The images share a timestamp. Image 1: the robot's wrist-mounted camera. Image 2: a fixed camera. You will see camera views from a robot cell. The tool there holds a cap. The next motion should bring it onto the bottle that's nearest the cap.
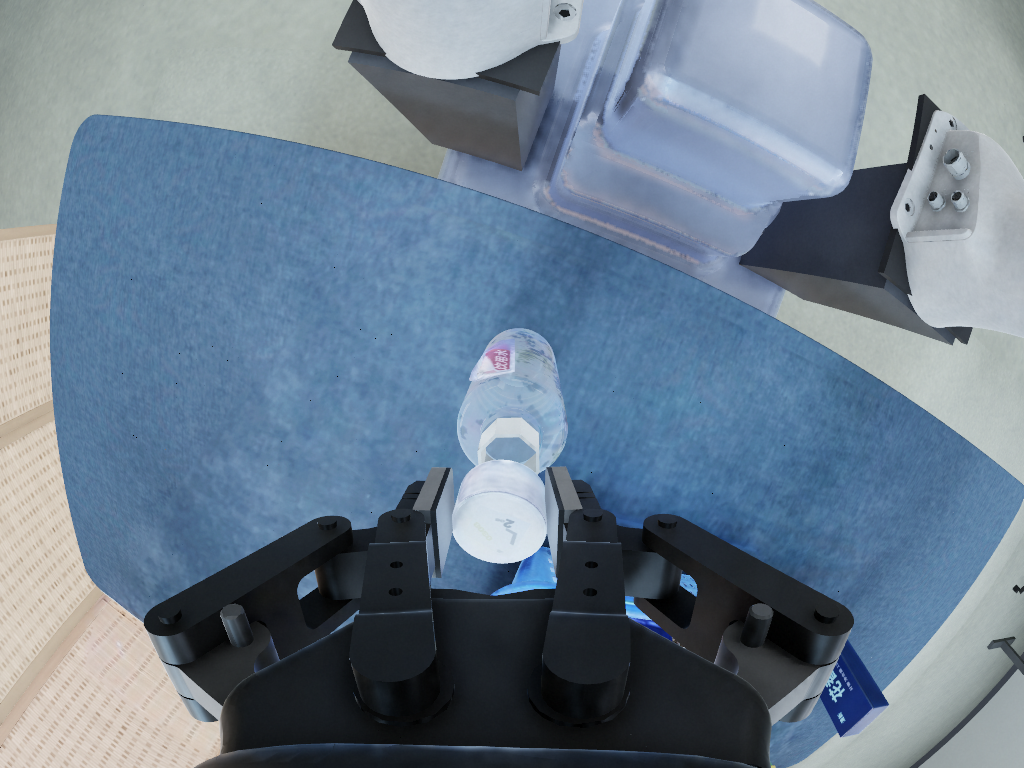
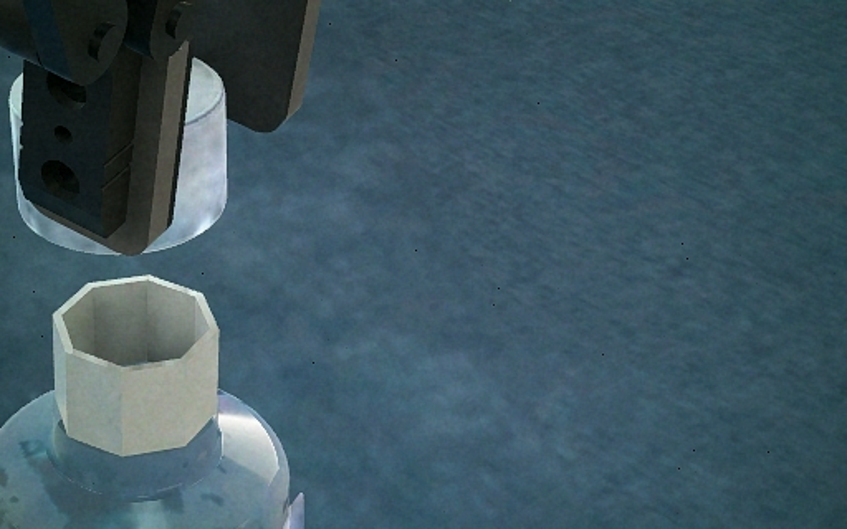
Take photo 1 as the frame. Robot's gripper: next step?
Swing the cap's tail end 4° toward the camera, pivoting on its leading end. Shift the cap 3.3 mm toward the camera. Then slide it straight on.
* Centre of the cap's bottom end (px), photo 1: [503, 495]
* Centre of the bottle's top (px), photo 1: [508, 462]
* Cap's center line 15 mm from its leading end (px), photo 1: [499, 519]
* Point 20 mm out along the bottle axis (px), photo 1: [505, 486]
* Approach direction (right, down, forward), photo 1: [0.04, -0.30, 0.95]
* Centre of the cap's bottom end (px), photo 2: [123, 205]
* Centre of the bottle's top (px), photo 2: [136, 320]
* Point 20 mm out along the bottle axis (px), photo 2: [137, 220]
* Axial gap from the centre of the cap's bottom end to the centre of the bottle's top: 21.2 mm
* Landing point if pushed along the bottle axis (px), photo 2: [123, 311]
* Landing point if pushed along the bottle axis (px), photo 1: [506, 468]
